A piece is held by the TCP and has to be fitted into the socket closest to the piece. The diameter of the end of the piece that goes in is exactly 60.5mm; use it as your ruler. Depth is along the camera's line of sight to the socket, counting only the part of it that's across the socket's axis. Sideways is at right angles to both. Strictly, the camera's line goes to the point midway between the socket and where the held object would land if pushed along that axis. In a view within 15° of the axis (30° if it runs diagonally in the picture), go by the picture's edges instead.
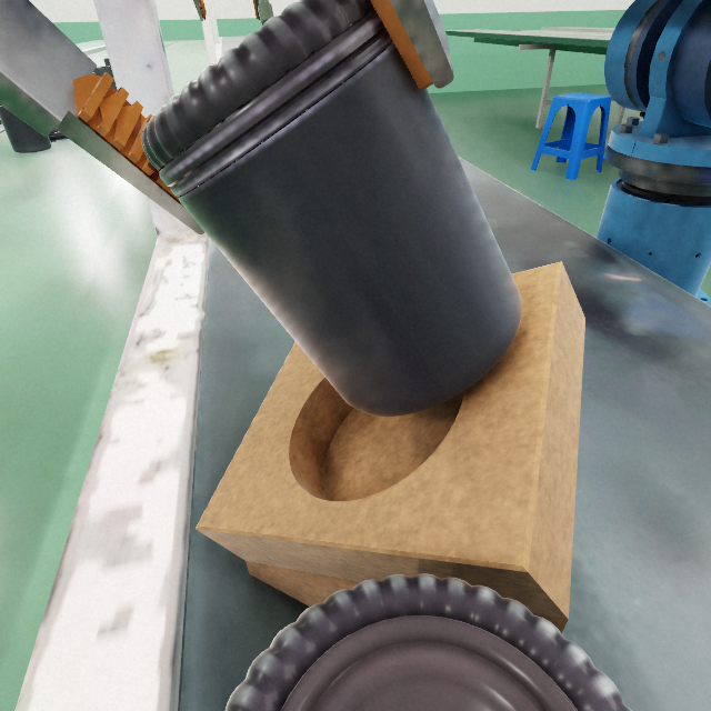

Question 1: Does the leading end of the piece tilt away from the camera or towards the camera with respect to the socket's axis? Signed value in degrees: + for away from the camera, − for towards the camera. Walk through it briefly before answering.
If it were straight, the piece would be seen about 53° from end-on
It's seen about 58° from end-on
Its rear end leans 58 - 53 = 5° away from the camera, so its leading end points towards the camera
=> -5
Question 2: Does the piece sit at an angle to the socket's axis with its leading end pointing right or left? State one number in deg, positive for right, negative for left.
-3
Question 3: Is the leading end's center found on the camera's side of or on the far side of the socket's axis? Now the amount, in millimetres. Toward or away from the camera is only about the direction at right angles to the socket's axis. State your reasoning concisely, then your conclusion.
Leading end at (428, 345), socket at (370, 407)
Gap along the axis ≈ 2.7 mm
Pushed straight in, it lands at (432, 351)
Its miss has a component of 6.0 px away from the camera
Scale that way ≈ 2.03 px/mm
Offset = 6.0 / 2.03 = 3.0 mm
=> 3.0 mm to the far side
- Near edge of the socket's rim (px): (410, 473)
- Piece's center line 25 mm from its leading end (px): (387, 281)
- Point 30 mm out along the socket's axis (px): (311, 342)
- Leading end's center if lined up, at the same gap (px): (365, 402)
